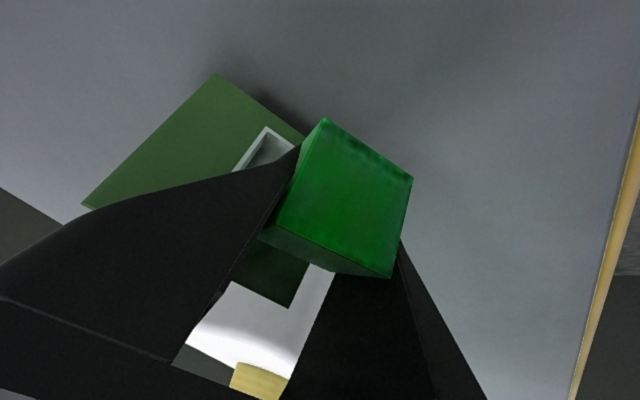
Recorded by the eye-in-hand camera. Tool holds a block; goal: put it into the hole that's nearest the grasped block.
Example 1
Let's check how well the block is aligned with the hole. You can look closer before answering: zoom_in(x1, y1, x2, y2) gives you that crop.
zoom_in(130, 0, 480, 350)
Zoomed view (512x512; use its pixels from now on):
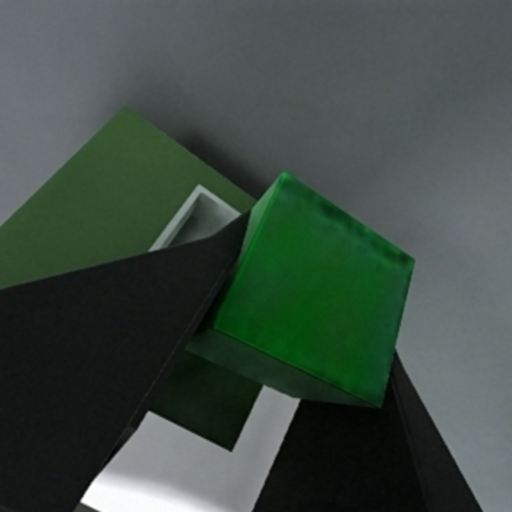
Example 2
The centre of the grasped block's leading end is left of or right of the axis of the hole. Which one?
Right
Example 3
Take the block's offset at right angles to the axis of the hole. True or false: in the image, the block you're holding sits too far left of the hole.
False
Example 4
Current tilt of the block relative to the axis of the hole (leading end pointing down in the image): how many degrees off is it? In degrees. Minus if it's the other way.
-1
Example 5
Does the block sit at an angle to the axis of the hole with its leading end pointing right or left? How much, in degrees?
1° left
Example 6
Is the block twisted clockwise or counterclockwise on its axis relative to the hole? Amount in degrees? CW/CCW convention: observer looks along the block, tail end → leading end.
6° counterclockwise
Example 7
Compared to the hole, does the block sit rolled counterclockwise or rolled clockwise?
Counterclockwise
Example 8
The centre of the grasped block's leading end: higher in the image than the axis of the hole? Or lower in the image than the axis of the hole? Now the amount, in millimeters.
14.6 mm lower
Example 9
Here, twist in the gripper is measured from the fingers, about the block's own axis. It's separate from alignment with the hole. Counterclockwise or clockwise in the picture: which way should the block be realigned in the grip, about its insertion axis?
clockwise
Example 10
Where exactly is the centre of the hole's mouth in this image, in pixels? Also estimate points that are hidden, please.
[224, 270]
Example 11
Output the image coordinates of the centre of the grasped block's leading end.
[261, 316]
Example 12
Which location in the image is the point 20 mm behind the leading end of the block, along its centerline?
[290, 304]
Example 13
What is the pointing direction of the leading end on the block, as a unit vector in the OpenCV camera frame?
[-0.43, 0.21, 0.88]
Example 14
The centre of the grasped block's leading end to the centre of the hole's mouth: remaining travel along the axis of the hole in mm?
4.2 mm
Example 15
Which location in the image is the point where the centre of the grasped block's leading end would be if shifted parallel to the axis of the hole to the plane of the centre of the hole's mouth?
[256, 318]
